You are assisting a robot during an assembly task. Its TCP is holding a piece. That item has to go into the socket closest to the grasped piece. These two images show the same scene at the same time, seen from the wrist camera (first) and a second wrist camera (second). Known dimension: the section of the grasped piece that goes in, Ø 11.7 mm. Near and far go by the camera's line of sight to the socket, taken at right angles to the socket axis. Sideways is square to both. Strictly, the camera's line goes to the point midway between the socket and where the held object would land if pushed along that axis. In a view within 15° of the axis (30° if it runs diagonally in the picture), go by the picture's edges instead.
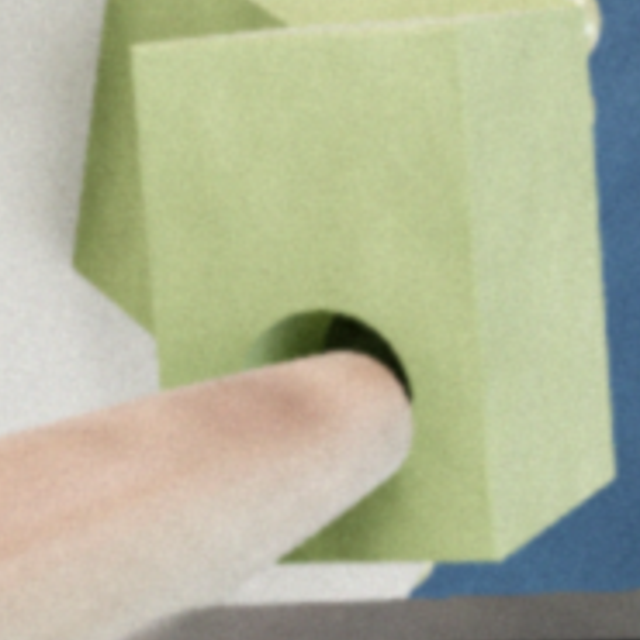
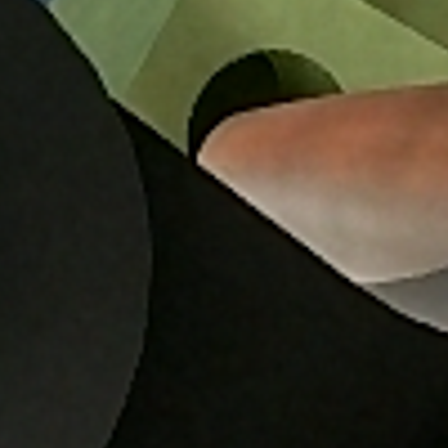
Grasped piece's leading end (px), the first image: (357, 416)
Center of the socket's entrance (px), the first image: (323, 401)
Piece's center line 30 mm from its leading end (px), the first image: (140, 514)
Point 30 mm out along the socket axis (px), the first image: (154, 479)
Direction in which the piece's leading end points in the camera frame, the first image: [0.41, -0.19, 0.89]
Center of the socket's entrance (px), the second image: (270, 135)
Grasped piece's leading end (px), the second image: (250, 175)
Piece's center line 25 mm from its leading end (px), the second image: (374, 192)
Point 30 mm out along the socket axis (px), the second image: (412, 204)
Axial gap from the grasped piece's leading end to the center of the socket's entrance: 2.4 mm
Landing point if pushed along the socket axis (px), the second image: (241, 170)
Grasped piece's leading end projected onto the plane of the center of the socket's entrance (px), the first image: (369, 410)
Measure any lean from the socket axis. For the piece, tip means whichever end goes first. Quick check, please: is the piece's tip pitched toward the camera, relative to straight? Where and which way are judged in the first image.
Yes
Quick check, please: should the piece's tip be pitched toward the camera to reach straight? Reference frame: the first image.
No
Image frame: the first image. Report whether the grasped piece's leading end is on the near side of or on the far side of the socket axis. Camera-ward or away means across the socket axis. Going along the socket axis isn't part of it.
Near side
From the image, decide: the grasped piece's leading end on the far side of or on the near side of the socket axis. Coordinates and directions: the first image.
Near side
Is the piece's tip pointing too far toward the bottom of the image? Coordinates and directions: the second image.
Yes
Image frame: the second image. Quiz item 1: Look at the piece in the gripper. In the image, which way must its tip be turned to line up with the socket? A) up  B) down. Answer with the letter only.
A
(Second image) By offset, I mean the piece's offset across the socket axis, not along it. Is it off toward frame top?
No
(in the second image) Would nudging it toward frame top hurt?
No
